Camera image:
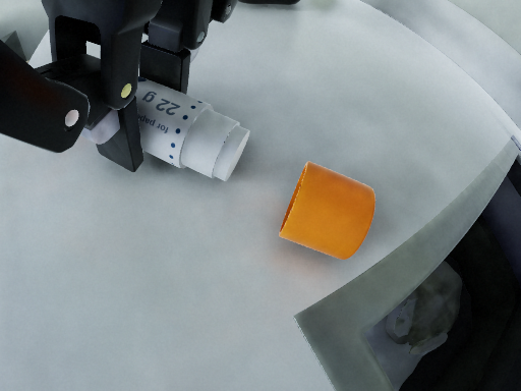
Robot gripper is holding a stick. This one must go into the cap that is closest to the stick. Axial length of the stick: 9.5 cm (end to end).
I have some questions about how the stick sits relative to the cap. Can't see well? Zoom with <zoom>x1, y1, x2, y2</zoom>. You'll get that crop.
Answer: <zoom>70, 30, 330, 290</zoom>
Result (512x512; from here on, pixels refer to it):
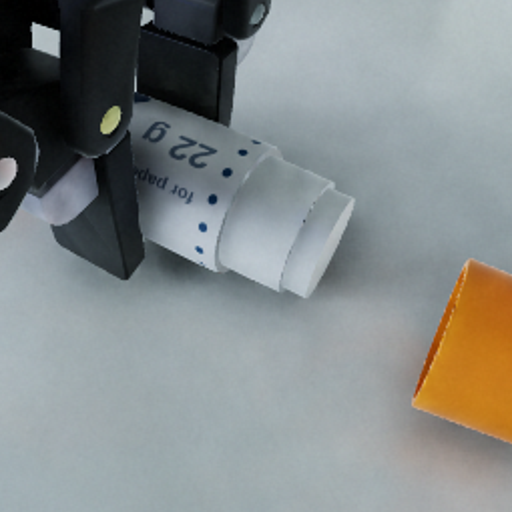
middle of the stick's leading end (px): [330, 248]
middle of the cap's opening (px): [440, 331]
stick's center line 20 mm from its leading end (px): [240, 206]
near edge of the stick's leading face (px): [325, 244]
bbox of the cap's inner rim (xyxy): [414, 265, 466, 398]
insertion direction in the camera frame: [0.93, 0.36, -0.07]
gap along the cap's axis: 24.9 mm
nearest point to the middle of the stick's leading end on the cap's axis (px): [307, 280]
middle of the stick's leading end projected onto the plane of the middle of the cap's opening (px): [452, 294]
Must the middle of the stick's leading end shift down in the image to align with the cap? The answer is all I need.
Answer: yes
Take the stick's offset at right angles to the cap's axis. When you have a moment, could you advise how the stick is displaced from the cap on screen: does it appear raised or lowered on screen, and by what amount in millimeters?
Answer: Raised, 7.1 mm
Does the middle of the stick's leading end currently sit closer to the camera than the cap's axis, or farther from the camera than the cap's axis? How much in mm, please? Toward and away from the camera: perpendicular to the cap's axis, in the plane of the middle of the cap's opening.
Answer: Can't tell exactly from this view: somewhere between 10.0 mm closer and 12.0 mm farther. I'd look again from closer, or from another side.
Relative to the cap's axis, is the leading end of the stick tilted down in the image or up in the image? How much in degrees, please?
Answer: 5° down
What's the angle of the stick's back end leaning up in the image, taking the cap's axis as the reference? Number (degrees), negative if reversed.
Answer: 5
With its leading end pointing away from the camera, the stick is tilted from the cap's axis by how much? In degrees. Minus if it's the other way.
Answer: 7
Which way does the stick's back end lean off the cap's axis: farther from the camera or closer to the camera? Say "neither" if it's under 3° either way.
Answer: closer
